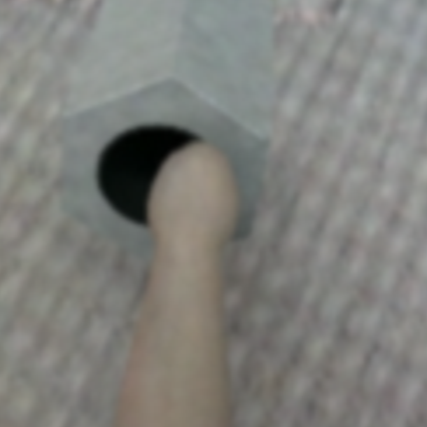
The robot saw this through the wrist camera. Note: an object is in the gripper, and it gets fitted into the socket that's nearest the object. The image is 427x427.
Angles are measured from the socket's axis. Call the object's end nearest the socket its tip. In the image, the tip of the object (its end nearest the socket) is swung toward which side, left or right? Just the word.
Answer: left
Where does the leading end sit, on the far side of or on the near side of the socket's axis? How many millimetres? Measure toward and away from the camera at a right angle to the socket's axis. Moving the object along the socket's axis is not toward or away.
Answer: Near side, 7 mm
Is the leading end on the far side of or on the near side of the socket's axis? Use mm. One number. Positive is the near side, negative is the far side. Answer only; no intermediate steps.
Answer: +7
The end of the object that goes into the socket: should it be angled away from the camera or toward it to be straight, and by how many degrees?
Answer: Away from the camera, 14°
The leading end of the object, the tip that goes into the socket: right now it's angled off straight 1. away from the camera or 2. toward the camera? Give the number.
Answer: 2
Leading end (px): [200, 151]
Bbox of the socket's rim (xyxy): [101, 128, 220, 225]
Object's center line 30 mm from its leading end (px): [183, 317]
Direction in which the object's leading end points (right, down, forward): [0.13, -0.83, 0.53]
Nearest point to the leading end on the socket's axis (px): [159, 181]
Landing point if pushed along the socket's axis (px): [200, 149]
